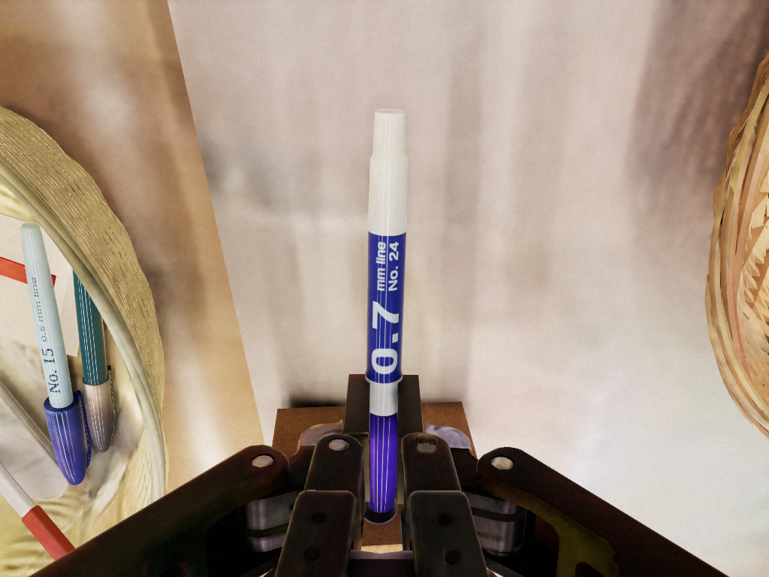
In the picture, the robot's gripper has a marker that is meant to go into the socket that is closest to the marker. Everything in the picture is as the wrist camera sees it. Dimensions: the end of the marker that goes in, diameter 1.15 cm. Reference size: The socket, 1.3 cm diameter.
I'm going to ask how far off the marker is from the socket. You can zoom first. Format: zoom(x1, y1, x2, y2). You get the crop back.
zoom(330, 410, 480, 560)
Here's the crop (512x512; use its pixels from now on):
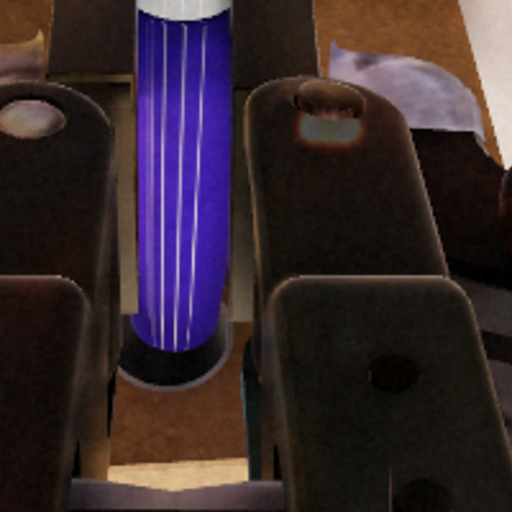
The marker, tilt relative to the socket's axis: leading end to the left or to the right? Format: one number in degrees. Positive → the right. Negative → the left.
-1
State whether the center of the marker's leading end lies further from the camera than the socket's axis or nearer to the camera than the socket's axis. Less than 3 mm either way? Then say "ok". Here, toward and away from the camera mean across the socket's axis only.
ok
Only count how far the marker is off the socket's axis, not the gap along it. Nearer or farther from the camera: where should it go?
nearer
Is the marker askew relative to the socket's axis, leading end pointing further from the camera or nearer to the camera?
nearer
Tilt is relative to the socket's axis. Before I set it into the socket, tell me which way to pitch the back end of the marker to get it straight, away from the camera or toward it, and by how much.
Toward the camera by 6°
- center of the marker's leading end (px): (174,315)
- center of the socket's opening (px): (167,331)
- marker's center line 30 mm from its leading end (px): (179,93)
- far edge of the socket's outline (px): (167,279)
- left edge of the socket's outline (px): (105,330)
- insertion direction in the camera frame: [-0.01, 0.86, 0.51]
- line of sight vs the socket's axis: 37 deg
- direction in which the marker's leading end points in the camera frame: [-0.02, 0.91, 0.42]
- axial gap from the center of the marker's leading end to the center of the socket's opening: 1 mm
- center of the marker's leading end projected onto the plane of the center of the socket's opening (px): (174,324)
